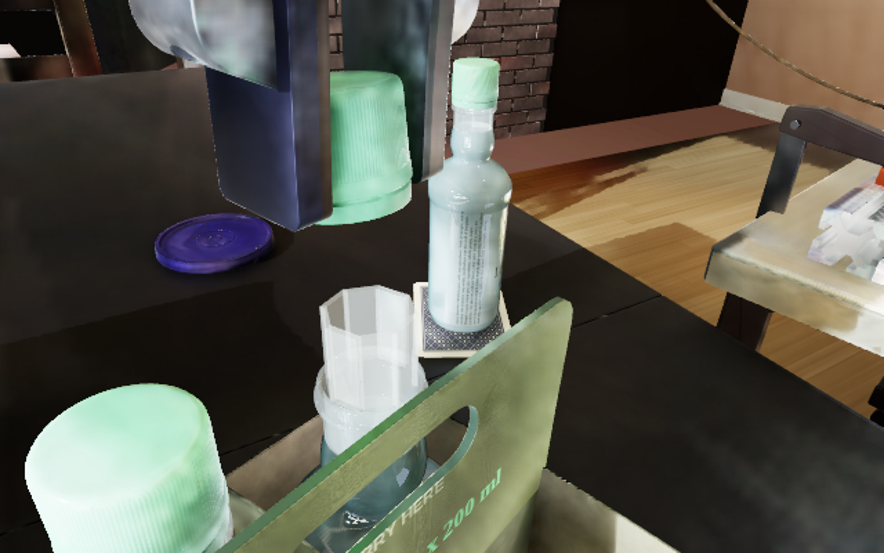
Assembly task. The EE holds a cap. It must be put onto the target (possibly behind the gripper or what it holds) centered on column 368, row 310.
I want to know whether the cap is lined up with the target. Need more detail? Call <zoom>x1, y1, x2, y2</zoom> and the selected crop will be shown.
<zoom>140, 60, 530, 450</zoom>
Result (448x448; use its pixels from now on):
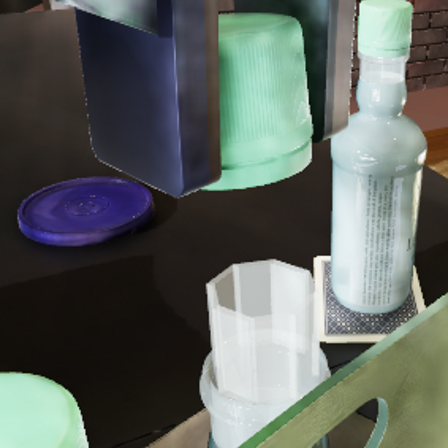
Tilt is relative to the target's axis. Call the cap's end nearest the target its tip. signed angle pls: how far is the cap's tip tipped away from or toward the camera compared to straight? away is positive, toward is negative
-4°
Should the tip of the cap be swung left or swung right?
It should be swung left.
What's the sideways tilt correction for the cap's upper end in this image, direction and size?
Right, 4°
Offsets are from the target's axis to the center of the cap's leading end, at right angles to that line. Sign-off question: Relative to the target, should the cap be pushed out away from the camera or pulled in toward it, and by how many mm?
In toward the camera, 5 mm
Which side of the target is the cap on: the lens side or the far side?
the far side
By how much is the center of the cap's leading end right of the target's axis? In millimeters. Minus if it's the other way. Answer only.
-3
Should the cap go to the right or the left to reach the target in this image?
The right
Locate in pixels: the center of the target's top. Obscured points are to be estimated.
(262, 288)
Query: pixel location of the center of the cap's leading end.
(238, 163)
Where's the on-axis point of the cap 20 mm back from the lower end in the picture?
(222, 41)
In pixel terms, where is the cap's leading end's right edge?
(311, 155)
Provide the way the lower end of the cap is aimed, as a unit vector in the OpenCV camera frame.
[0.06, 0.89, 0.44]
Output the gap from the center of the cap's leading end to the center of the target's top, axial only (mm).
22 mm
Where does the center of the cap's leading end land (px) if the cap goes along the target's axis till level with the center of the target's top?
(244, 275)
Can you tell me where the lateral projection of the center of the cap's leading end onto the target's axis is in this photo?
(258, 173)
